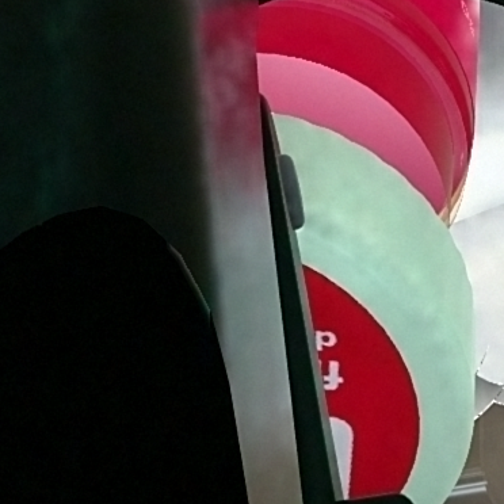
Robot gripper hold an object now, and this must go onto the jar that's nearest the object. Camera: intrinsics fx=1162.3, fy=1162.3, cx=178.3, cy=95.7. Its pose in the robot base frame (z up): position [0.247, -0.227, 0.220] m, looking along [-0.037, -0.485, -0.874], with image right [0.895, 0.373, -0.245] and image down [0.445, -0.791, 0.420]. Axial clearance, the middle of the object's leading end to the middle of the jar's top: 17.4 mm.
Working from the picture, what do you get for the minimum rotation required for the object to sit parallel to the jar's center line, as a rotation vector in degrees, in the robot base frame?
[0, -2, 0]
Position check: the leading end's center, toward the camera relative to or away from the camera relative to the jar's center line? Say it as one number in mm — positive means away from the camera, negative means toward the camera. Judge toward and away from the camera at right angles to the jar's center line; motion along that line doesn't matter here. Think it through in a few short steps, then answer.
Leading end at [239, 309], jar at [266, 216]
Gap along the axis ≈ 17.4 mm
Pushed straight on, it lands at [265, 233]
Its miss has a component of 16.3 px away from the camera
Scale that way ≈ 6.29 px/mm
Offset = 16.3 / 6.29 = 2.6 mm
So: 2.6
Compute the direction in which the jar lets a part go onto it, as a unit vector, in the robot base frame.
[0.00, 0.00, -1.00]
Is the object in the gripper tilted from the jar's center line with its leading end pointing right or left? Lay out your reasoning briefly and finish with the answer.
Leading end at [239, 309]
10 mm back along its center line: [224, 361]
If it were straight, that would be at [222, 360]
The difference has a component of 2.9 px right
At about 8.87 px/mm, that's 2.9 / 8.87 = 0.3 mm
Its rear end leans asin(0.3 / 10) = 2° that way, so its leading end points left
So: Left
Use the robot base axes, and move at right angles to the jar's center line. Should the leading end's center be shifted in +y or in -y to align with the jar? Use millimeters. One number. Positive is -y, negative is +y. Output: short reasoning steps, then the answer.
Move right ≈ -0.6 mm, along [0.99, 0.14, 0.00]
Move away from the camera ≈ -2.6 mm, along [0.14, -0.99, 0.00]
y: -0.6 × 0.14 + -2.6 × -0.99 = 2.5 mm
So: -2.5
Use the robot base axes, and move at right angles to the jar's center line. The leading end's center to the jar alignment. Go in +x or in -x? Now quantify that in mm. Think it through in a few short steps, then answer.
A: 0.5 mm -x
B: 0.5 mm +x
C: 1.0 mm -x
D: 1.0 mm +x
Move right ≈ -0.6 mm, along [0.99, 0.14, 0.00]
Move away from the camera ≈ -2.6 mm, along [0.14, -0.99, 0.00]
x: -0.6 × 0.99 + -2.6 × 0.14 = -1.0 mm
So: C
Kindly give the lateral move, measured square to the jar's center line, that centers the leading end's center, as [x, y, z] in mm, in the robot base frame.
[-1.0, 2.5, 0.0]
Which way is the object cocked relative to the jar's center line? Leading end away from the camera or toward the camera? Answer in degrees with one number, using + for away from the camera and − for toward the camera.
0
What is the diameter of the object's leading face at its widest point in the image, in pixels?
461 px
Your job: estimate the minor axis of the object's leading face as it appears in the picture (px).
367 px
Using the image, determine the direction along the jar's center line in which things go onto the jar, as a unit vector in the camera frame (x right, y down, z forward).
[0.25, -0.42, 0.87]
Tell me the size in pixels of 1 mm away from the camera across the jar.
6.3
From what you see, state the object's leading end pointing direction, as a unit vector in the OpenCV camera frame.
[0.22, -0.43, 0.87]
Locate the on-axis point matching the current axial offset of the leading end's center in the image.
[240, 290]
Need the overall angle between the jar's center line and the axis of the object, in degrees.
2°
